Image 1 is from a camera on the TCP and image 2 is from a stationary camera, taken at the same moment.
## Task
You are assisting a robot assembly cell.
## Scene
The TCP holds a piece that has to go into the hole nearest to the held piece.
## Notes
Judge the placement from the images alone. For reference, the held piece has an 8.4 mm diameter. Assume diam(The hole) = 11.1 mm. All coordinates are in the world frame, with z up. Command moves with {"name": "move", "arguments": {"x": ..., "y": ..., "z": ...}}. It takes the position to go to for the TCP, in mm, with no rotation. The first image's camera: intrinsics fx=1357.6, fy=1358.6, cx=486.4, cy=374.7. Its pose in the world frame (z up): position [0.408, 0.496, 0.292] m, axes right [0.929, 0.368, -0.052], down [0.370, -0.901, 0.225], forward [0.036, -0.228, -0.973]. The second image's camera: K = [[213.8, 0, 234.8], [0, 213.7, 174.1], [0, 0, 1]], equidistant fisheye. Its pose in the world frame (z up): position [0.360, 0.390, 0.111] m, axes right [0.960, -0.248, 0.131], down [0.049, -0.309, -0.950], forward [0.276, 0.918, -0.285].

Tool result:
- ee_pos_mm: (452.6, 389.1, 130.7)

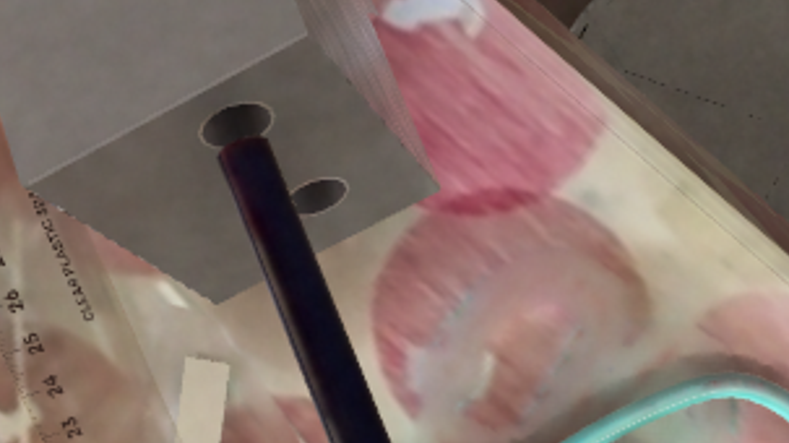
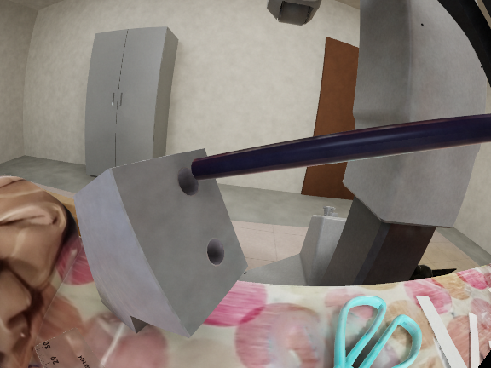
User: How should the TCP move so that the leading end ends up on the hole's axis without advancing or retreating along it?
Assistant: {"name": "move", "arguments": {"x": 453.5, "y": 387.8, "z": 128.0}}
